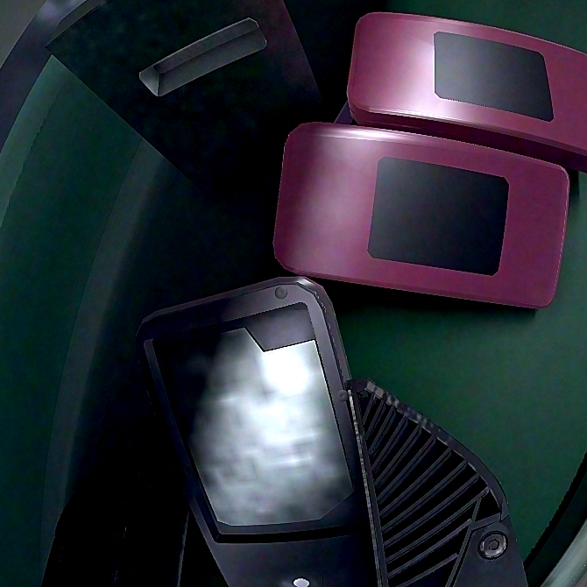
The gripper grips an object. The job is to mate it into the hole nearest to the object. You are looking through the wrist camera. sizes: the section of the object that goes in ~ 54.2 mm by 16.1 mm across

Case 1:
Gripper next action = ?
Swing the object's rear end 8° left and 15° closer to the camera, pivoting on its leading end. Roll it 5° counterclockwise, as seen from its rear end. Shift the object 4.3 mm closer to the camera. Then guide it straight in.
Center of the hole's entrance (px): (200, 58)
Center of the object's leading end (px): (220, 294)
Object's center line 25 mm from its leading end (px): (245, 384)
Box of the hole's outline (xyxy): [135, 15, 269, 98]
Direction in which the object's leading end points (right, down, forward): [-0.26, -0.96, 0.14]
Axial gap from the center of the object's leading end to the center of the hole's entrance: 99.2 mm
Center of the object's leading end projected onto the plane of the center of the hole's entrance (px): (201, 66)
